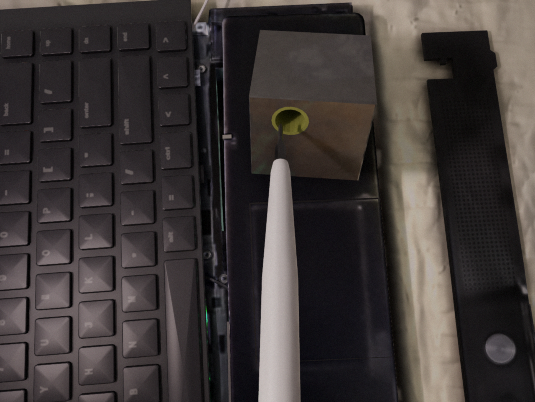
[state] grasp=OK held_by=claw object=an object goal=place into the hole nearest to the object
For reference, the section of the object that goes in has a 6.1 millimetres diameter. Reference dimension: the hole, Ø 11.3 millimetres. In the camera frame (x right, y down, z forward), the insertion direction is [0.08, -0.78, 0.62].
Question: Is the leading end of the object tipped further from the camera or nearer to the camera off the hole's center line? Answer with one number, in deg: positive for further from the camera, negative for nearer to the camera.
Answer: -2.6

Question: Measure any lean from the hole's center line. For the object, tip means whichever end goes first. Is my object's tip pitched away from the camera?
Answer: No.

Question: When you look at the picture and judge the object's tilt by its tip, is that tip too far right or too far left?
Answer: The tip is too far left.

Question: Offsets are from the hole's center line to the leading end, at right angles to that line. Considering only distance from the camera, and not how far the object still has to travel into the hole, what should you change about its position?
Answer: Move it farther from the camera

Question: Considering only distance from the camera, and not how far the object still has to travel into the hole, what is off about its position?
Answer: It is too close to the camera

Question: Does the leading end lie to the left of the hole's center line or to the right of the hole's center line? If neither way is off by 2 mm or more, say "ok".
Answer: left

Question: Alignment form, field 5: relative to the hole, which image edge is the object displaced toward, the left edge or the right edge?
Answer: Left edge
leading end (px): (280, 122)
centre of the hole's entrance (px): (290, 121)
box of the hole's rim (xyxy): [274, 109, 305, 132]
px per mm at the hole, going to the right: 2.7
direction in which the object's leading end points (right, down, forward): [0.02, -0.81, 0.58]
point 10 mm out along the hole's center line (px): (288, 140)
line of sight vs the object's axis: 45.1 deg
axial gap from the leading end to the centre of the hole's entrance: 2.8 mm
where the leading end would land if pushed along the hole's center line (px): (281, 117)
